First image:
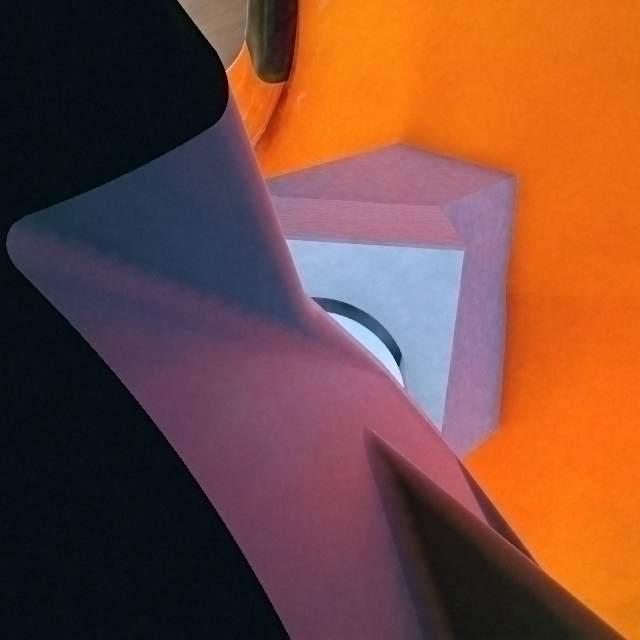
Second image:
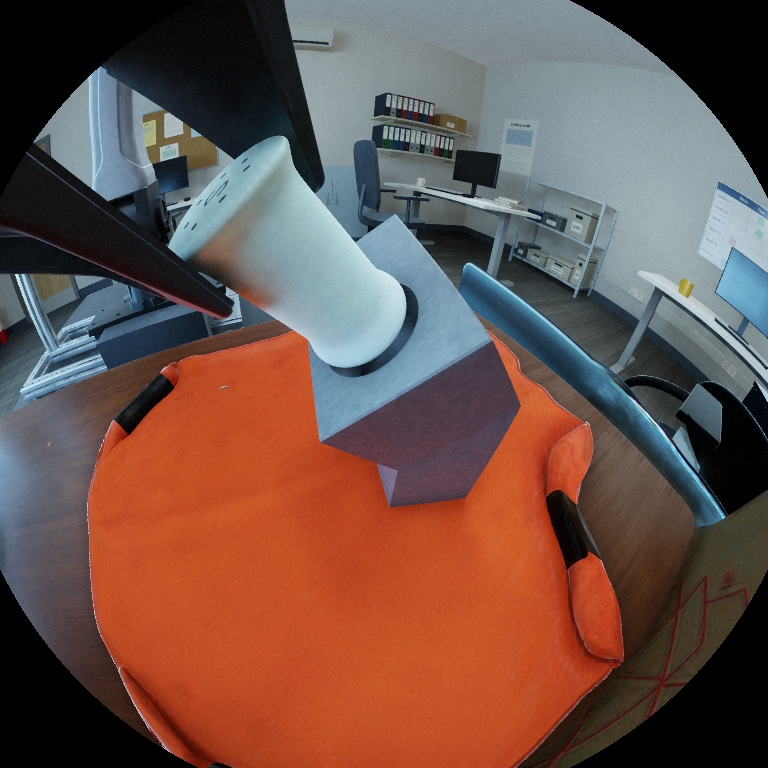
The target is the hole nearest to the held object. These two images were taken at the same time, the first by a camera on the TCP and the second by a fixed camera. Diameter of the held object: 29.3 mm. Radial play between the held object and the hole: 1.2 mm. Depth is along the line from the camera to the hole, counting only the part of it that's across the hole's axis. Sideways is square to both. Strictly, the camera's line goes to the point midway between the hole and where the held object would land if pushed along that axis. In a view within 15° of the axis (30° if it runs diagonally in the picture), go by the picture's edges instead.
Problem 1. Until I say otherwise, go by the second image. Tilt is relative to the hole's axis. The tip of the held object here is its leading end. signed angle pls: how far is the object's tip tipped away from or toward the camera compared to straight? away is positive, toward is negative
+12°
